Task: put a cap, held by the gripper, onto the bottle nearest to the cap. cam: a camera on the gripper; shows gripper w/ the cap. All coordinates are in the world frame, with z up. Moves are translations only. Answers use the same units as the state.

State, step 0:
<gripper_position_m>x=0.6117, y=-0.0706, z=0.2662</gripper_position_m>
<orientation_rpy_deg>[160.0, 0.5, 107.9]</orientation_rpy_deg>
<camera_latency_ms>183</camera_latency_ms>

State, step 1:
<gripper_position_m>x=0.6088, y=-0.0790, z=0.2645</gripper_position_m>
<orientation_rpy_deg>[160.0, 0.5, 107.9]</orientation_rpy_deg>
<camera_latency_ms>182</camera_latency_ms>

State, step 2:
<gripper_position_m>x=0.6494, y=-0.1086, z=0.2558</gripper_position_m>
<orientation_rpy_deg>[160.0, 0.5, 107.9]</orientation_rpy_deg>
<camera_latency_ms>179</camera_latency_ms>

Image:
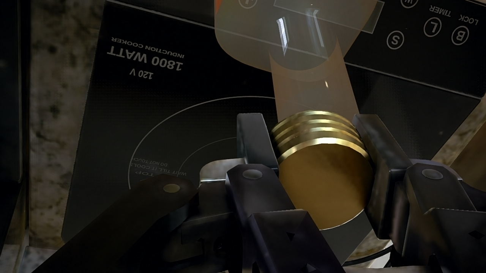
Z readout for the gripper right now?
0.2558 m

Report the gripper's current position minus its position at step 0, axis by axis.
x=0.0377, y=-0.0380, z=-0.0104

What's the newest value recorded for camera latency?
179 ms
